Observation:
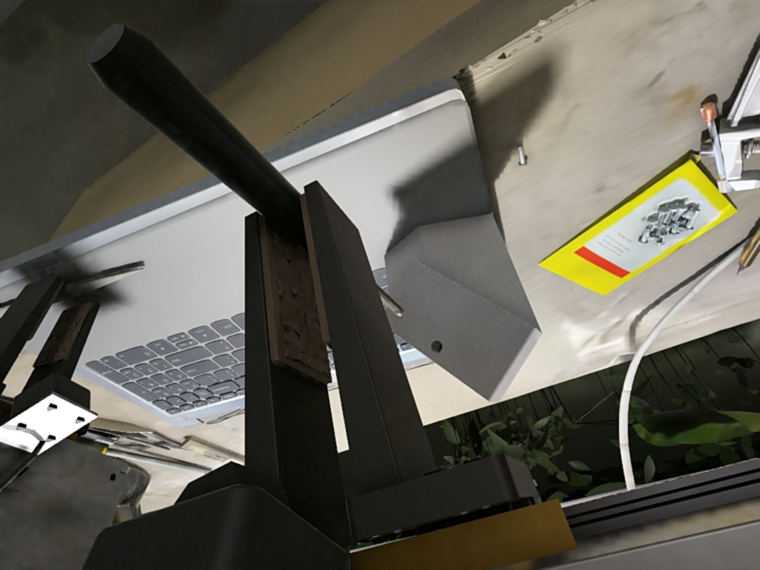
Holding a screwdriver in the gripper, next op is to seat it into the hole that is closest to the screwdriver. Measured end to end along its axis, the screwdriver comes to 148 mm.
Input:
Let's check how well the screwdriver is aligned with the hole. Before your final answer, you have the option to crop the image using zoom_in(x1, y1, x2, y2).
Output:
zoom_in(360, 280, 460, 380)
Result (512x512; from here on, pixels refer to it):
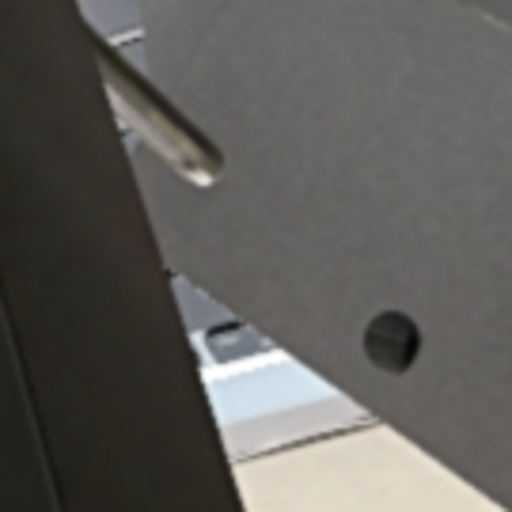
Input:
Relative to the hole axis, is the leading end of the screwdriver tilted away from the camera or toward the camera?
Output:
Away
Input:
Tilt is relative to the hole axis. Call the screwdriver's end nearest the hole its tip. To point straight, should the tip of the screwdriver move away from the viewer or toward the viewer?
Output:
toward
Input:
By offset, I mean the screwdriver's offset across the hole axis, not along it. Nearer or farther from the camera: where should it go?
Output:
nearer
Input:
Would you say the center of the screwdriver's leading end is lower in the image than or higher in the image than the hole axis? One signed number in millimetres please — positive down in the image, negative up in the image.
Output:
-9
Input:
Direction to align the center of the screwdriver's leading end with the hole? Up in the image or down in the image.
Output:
Down
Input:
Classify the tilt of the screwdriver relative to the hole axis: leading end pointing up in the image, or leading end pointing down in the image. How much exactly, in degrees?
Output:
Down, 9°
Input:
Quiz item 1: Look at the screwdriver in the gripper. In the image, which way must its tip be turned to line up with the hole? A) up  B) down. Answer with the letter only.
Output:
A
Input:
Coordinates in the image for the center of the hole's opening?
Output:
[392, 342]
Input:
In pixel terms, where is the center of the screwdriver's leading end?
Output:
[221, 179]
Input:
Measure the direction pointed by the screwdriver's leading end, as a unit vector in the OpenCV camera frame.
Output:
[0.39, 0.38, 0.84]
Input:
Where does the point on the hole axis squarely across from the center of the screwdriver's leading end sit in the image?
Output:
[300, 312]
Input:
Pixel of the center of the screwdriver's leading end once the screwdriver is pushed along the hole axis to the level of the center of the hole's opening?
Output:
[316, 219]
